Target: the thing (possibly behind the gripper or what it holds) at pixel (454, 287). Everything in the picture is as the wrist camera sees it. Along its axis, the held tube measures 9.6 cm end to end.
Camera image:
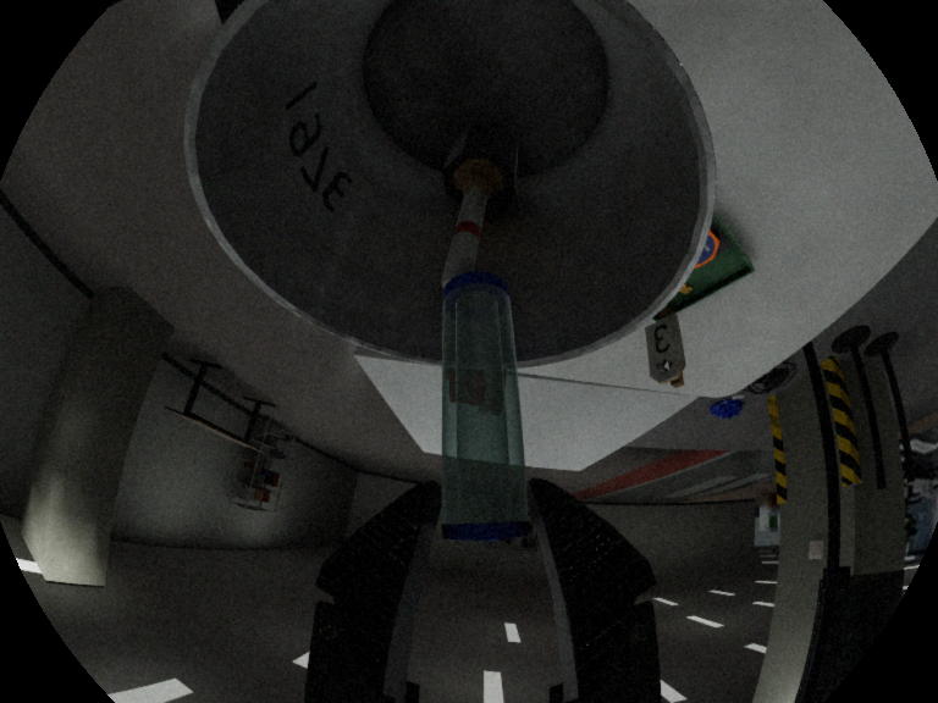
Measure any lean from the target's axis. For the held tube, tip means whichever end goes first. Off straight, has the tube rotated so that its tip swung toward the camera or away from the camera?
Away from the camera
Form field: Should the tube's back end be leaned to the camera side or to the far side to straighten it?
The back end should be leaned 2° to the far side.
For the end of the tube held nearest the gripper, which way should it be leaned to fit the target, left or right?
left
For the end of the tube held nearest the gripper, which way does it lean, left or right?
right
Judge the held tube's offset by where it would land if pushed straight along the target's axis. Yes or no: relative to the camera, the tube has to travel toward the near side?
No
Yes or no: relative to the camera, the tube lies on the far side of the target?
No
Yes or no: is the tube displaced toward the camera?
Yes
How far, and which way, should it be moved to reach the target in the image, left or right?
9.4 mm left
